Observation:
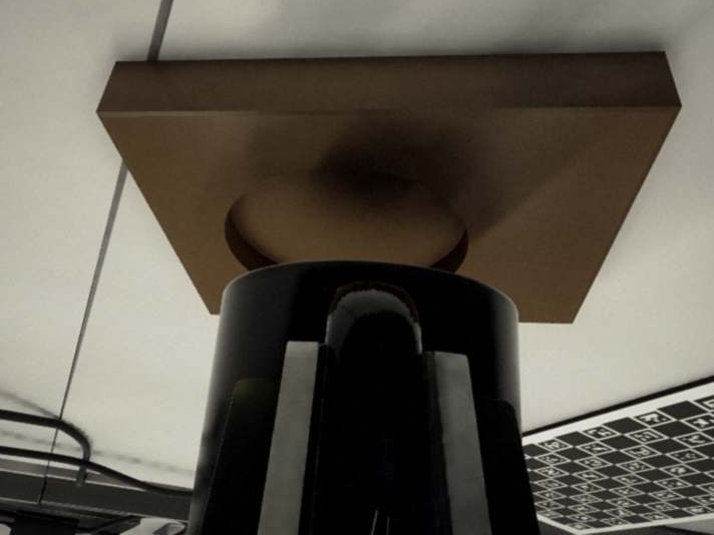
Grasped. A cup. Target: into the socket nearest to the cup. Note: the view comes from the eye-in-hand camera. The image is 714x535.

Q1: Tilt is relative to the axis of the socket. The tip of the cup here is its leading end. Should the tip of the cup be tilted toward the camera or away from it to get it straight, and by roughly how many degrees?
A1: Away from the camera, 12°

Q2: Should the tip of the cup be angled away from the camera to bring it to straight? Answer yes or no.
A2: yes

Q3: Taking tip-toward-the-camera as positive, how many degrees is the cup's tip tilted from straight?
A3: 12 degrees

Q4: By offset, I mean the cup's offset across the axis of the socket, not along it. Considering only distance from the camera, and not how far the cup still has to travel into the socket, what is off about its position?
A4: It is too close to the camera

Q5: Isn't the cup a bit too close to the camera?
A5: Yes

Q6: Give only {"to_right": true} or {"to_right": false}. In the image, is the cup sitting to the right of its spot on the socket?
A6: {"to_right": true}

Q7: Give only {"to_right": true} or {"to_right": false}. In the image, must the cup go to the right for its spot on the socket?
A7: {"to_right": false}
